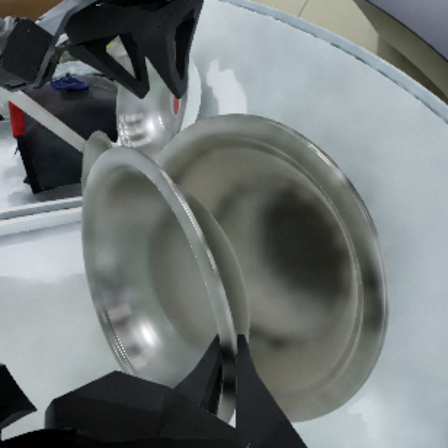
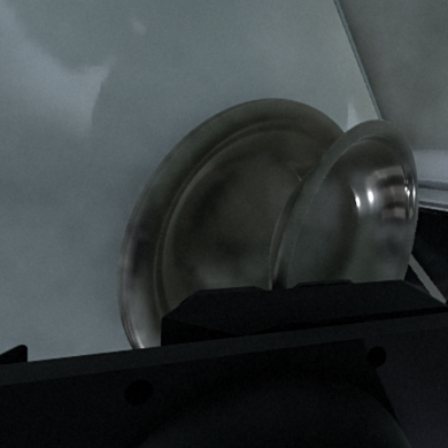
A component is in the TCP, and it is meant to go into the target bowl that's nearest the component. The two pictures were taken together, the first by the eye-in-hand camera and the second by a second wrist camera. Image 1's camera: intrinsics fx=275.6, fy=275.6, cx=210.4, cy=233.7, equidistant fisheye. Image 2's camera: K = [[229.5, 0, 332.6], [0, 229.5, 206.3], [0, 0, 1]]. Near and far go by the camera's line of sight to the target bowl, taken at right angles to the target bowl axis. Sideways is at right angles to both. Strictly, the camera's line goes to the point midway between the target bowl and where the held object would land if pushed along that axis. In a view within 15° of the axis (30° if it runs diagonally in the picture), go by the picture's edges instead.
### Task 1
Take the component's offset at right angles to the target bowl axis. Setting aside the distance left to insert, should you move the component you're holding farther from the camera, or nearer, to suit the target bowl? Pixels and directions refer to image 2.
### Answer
Nearer
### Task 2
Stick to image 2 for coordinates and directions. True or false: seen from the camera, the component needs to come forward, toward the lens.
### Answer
True
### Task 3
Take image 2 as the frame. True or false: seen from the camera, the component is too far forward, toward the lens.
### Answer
False
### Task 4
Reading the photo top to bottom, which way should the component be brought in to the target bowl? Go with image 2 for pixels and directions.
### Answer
Toward the bottom
